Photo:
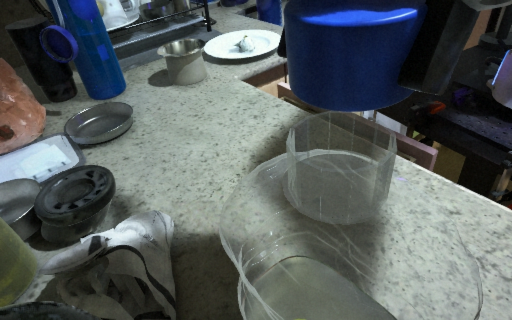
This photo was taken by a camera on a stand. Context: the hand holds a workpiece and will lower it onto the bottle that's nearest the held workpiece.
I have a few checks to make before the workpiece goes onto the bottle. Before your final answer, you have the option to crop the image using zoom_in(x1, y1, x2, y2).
zoom_in(190, 0, 480, 290)
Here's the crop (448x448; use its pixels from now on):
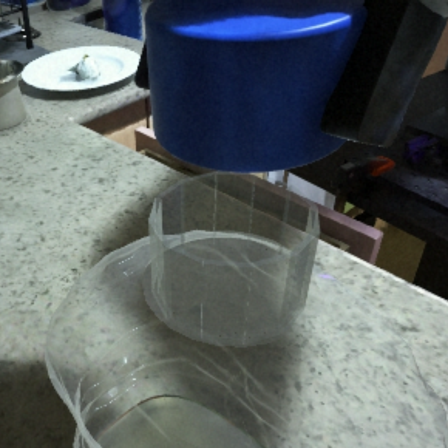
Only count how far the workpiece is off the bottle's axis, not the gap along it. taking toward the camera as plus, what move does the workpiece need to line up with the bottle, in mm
+13.5 mm
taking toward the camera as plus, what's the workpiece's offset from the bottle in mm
-13.5 mm
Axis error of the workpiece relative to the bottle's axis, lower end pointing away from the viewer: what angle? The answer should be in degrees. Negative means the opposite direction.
2.0
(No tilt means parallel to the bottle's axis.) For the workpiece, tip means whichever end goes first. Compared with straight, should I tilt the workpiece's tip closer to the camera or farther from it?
Closer to the camera.
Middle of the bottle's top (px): (231, 213)
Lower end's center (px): (248, 123)
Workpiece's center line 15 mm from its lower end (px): (252, 56)
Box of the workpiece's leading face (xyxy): [153, 83, 353, 176]
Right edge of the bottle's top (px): (321, 217)
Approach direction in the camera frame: [0.10, 0.78, 0.62]
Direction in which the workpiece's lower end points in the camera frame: [0.14, 0.76, 0.64]
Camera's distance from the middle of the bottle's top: 11.6 cm
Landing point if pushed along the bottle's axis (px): (244, 181)
